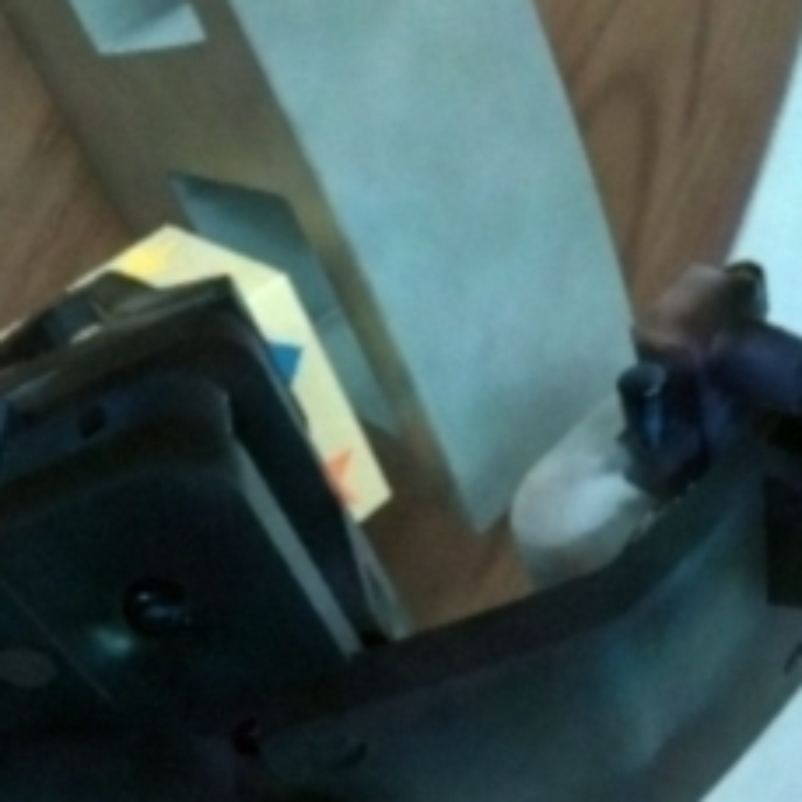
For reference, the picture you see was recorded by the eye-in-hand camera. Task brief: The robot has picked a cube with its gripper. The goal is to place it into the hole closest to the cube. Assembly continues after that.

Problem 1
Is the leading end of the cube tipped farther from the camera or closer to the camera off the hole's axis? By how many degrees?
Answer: 1° closer
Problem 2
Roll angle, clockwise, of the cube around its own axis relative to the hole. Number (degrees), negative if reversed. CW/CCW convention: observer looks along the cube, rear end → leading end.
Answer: 1
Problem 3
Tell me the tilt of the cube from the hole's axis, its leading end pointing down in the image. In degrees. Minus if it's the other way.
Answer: 1
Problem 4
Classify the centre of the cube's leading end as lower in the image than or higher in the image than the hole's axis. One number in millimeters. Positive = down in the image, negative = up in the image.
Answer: 9
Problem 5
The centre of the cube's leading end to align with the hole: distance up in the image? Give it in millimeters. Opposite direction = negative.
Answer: 9
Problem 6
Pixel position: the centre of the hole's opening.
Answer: [275, 295]
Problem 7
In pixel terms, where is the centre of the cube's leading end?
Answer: [276, 352]
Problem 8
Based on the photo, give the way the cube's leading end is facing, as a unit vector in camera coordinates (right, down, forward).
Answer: [0.80, -0.55, 0.23]
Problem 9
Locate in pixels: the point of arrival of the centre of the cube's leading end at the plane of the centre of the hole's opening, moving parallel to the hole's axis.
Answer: [299, 335]
